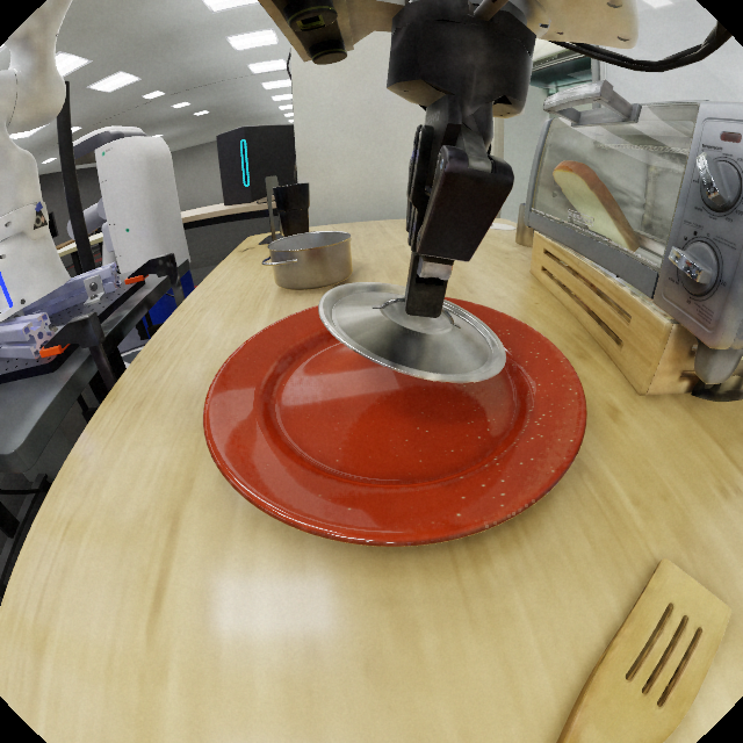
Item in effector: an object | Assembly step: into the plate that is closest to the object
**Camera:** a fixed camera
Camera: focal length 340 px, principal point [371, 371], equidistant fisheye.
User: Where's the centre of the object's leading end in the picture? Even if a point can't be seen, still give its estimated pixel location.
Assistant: [413, 328]
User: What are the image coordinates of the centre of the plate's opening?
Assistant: [393, 362]
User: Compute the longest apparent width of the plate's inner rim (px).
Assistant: 365 px
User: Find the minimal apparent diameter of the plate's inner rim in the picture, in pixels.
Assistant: 231 px
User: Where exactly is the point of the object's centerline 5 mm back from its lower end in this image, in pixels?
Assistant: [415, 321]
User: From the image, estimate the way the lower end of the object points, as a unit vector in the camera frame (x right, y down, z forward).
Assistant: [-0.23, 0.80, 0.55]
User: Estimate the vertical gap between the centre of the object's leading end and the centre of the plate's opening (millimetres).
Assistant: 25.3 mm
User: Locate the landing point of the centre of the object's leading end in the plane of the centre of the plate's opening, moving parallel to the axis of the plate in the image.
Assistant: [413, 362]
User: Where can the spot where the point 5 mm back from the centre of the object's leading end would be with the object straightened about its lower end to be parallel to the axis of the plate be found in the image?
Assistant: [413, 321]
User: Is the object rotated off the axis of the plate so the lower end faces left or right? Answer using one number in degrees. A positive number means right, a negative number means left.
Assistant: -16
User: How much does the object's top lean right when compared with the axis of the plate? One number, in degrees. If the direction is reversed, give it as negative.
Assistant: 16
